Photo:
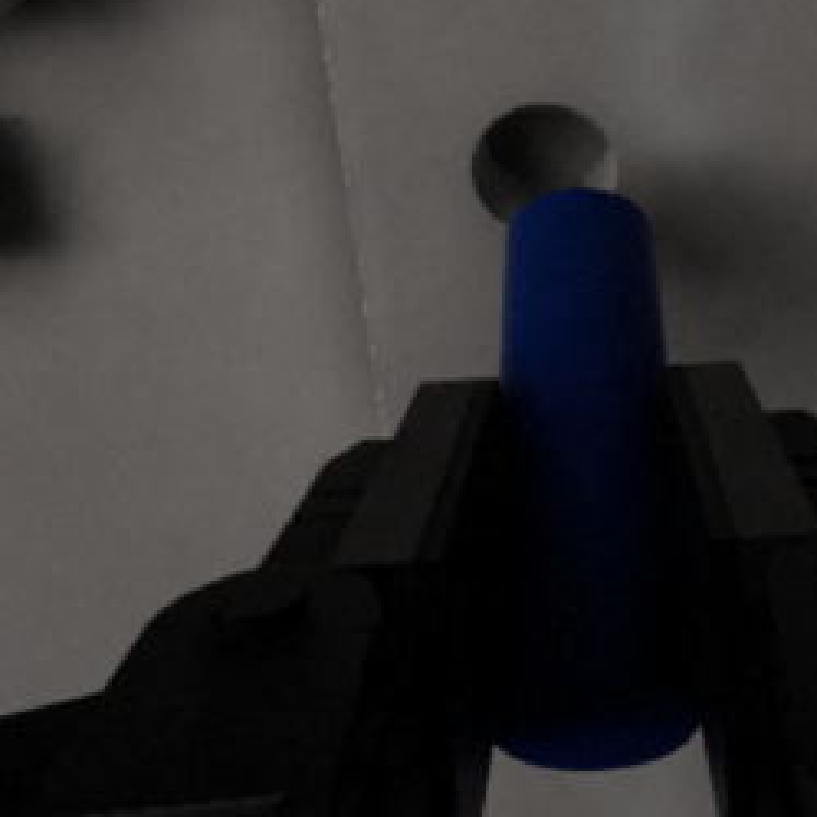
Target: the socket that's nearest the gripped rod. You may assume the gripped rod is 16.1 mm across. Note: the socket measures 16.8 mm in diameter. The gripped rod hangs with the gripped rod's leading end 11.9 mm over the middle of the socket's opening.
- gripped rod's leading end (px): (579, 238)
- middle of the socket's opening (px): (544, 171)
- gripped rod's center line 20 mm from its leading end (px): (584, 393)
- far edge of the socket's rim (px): (543, 235)
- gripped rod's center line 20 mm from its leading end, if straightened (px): (580, 343)
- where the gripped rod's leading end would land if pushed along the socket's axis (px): (579, 190)
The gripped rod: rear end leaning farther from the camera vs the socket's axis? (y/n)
yes
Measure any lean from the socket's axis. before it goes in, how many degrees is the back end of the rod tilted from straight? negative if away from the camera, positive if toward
-18°
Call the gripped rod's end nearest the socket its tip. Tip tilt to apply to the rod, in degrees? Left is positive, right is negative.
-2°
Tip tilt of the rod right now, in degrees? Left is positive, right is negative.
+2°
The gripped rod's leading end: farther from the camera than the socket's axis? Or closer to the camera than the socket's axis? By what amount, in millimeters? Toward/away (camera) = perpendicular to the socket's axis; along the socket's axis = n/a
2.4 mm farther
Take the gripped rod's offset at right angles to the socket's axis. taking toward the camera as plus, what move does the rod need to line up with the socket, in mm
+2.4 mm
